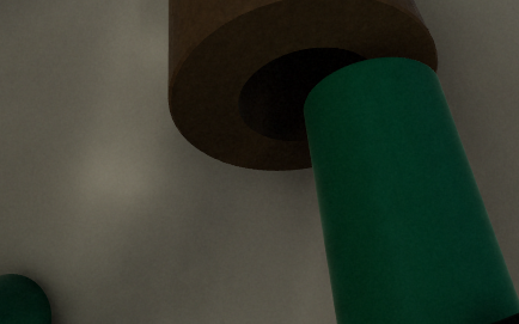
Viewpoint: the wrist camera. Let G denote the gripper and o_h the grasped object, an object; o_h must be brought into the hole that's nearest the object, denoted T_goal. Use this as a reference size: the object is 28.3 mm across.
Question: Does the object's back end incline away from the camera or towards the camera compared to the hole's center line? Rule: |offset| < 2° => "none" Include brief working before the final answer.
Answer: If it were straight, the object would be seen about 54° from end-on
It's seen about 58° from end-on
Its back end leans 58 - 54 = 4° away from the camera, so its leading end points towards the camera
Answer: away
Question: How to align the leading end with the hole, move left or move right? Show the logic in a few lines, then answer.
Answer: Leading end at (372,99), hole at (311,99)
Gap along the axis ≈ 3.0 mm
Pushed straight in, it lands at (368,88)
Its miss has a component of 57.2 px right
Scale that way ≈ 4.86 px/mm
Offset = 57.2 / 4.86 = 11.8 mm
Answer: left
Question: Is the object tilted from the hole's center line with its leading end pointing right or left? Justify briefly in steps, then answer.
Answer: Leading end at (372,99)
30 mm back along its center line: (409,244)
If it were straight, that would be at (418,237)
The difference has a component of 10.1 px left
At about 5.96 px/mm, that's 10.1 / 5.96 = 1.7 mm
Its back end leans asin(1.7 / 30) = 3° that way, so its leading end points right
Answer: right
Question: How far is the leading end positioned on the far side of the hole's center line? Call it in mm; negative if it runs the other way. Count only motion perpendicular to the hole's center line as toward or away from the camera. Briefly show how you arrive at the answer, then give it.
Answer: Leading end at (372,99), hole at (311,99)
Gap along the axis ≈ 3.0 mm
Pushed straight in, it lands at (368,88)
Its miss has a component of 5.9 px away from the camera
Scale that way ≈ 3.0 px/mm
Offset = 5.9 / 3.0 = 2.0 mm
Answer: +2.0
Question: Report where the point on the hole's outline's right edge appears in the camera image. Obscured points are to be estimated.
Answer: (380,79)
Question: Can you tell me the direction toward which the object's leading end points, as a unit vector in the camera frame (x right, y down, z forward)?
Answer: [-0.20, -0.80, 0.56]
